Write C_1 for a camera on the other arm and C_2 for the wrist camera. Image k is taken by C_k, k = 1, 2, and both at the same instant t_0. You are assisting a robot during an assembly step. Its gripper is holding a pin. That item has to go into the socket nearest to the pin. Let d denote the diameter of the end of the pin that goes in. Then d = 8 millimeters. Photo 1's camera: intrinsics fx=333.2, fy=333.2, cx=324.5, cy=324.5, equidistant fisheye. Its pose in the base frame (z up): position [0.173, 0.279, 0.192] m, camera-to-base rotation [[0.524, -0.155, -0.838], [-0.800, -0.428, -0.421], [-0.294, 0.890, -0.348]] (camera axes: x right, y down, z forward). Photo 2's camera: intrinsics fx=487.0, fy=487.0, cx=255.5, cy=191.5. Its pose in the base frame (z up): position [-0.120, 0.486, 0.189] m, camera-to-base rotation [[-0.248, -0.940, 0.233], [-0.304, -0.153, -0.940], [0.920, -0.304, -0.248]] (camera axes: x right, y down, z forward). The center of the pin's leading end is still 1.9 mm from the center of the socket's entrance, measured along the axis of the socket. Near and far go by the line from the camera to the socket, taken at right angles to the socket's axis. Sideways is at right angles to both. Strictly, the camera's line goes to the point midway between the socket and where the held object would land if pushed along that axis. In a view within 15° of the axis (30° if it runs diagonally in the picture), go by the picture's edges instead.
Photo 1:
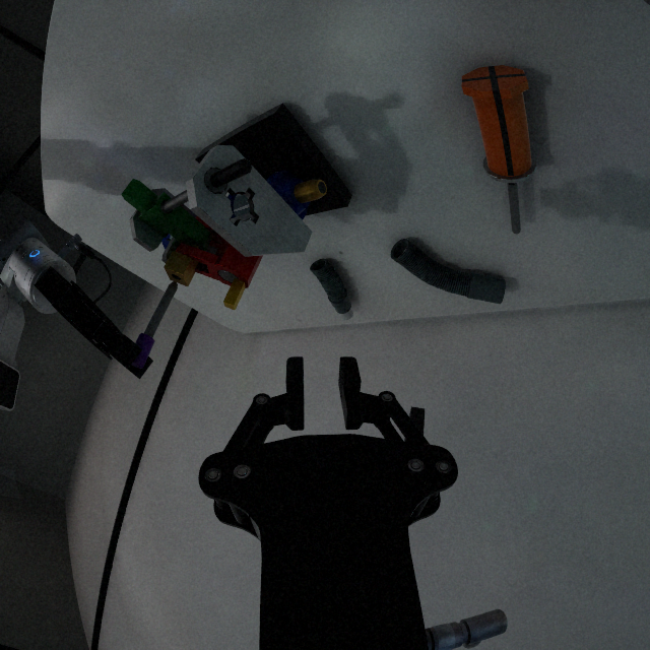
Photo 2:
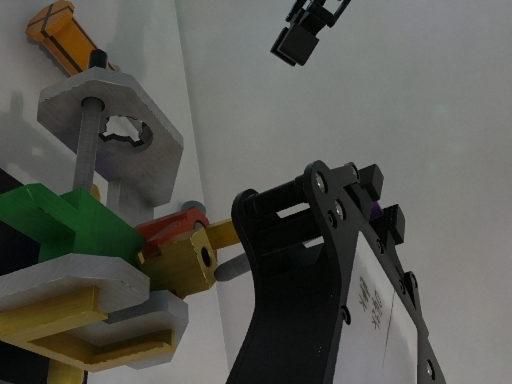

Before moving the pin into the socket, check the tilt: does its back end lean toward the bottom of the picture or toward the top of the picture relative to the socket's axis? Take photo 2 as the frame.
Up
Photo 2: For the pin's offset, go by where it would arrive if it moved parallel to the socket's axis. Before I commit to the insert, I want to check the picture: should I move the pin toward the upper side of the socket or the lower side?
Move it toward the upper side in the picture.
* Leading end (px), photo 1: (175, 283)
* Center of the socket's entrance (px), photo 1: (176, 277)
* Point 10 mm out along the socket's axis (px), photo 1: (170, 288)
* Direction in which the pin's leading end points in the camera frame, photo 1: [0.23, -0.85, 0.48]
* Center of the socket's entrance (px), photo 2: (206, 257)
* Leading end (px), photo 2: (216, 276)
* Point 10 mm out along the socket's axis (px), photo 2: (227, 250)
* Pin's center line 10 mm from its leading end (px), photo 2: (235, 267)
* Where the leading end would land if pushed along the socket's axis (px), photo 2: (212, 277)
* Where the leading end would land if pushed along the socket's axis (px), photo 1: (176, 281)
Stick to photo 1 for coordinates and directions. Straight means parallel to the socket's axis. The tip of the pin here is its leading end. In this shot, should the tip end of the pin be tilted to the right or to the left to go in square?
It should be tilted to the left.
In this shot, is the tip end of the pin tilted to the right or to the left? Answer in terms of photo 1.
It's tilted to the right.
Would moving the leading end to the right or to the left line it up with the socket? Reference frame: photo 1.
Left
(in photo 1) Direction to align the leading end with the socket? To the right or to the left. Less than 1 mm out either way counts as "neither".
Left
